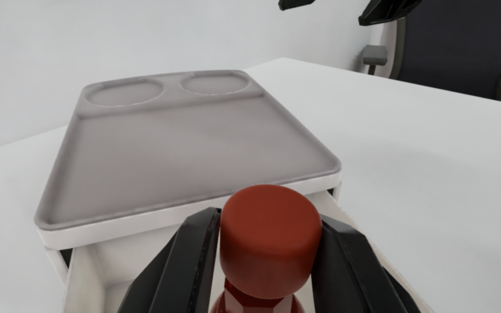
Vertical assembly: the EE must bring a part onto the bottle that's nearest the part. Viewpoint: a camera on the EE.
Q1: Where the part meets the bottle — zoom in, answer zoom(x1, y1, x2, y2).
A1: zoom(180, 153, 340, 313)
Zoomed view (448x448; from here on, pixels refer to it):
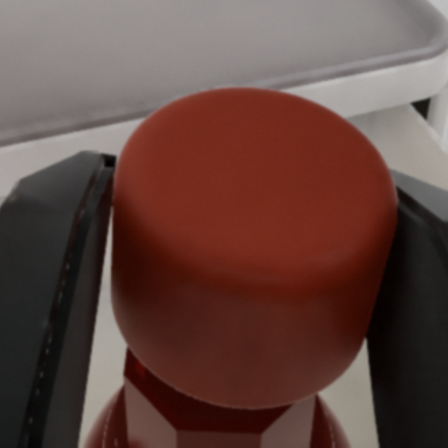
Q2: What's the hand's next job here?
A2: Tilt the part's top 4° to the left, pivoting on its leading end. Shift the part 2.0 mm to the left. Then guide it straight on.
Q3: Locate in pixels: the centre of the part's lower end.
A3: x=239, y=291
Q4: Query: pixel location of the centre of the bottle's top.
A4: x=221, y=341
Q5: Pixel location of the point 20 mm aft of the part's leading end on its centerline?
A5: x=258, y=166
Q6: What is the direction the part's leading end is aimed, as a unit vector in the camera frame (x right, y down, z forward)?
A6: [-0.07, 0.84, 0.54]
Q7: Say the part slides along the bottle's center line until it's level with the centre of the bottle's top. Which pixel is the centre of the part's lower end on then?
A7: x=237, y=343
